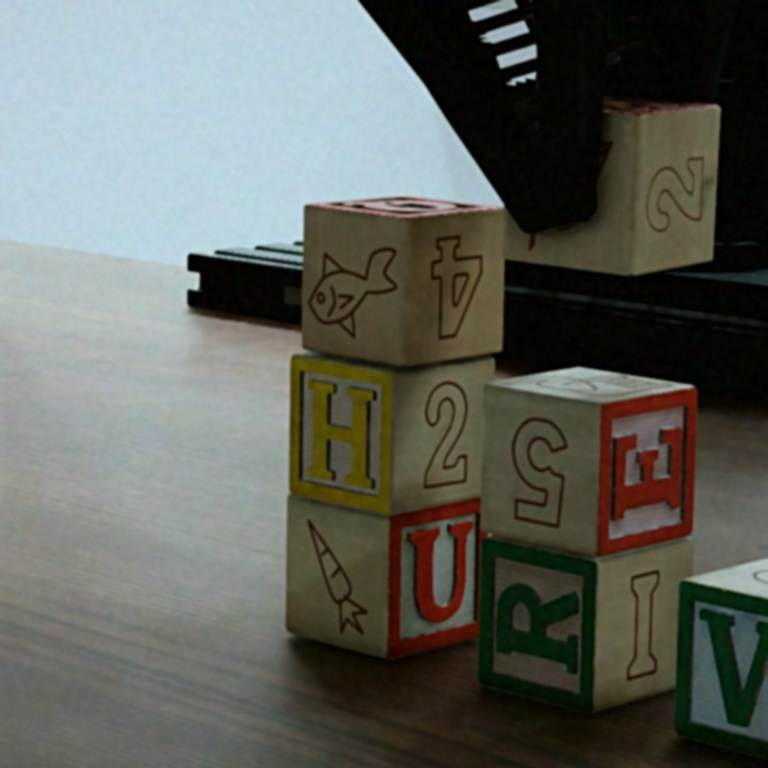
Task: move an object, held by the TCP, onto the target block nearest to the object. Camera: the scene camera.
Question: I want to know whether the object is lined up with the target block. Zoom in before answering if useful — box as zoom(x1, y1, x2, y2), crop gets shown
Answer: zoom(328, 30, 768, 470)
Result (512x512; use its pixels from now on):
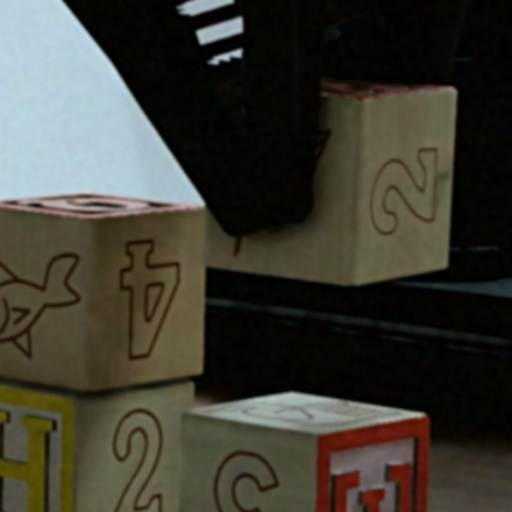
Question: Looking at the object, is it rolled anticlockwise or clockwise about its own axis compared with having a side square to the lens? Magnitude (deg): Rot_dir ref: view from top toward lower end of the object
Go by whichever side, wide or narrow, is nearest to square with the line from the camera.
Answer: Clockwise, 32 degrees
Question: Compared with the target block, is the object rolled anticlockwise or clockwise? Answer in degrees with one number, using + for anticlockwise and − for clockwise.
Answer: 7
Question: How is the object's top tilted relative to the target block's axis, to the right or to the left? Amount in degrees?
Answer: Right, 1 degree
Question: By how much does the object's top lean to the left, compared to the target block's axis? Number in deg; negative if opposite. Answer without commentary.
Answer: -1
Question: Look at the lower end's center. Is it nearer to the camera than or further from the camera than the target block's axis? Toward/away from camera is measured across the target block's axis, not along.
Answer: Nearer
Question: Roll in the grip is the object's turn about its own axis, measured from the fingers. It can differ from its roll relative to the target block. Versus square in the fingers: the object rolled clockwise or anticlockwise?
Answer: Anticlockwise
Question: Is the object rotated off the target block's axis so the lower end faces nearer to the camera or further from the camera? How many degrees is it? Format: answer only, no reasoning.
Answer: Further, 1 degree
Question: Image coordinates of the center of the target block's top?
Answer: [305, 411]
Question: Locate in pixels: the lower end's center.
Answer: [325, 268]
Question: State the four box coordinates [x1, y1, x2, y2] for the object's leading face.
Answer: [197, 249, 451, 288]
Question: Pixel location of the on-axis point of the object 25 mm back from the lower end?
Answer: [332, 115]
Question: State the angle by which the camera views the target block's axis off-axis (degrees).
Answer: 80 degrees
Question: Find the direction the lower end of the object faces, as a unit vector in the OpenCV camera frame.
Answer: [-0.03, 0.98, 0.18]
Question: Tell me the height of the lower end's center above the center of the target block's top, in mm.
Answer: 24 mm
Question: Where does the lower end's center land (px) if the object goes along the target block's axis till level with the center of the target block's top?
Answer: [321, 413]
